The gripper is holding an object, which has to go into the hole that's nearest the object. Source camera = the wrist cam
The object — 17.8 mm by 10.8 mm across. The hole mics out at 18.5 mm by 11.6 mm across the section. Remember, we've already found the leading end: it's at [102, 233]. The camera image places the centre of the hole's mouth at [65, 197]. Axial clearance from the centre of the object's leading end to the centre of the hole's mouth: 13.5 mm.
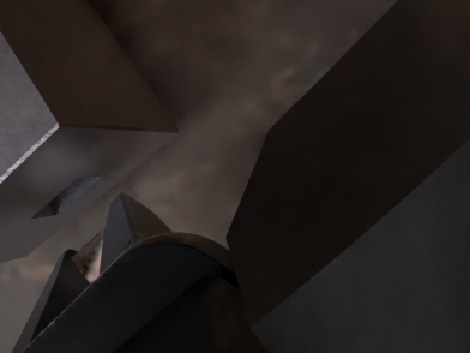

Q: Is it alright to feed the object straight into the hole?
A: Not yet. Tilt the object's tail end 8 degrees left and 3 degrees closer to the camera, pivoting on its leading end. Roll it 10 degrees counterclockwise, as seen from its tail end. Move the object 3.4 mm left and 2.3 mm farther from the camera. Then guide it straight in.
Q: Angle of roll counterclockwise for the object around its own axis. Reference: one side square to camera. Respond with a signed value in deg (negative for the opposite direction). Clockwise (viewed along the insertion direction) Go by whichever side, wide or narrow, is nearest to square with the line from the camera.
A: +20
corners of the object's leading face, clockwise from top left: [69, 258], [121, 212], [134, 208], [85, 252]
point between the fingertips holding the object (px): [105, 238]
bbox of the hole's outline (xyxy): [29, 176, 102, 219]
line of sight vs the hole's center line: 74 degrees
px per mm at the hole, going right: 3.9
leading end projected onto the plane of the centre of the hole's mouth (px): [76, 188]
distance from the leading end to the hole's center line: 4.1 mm
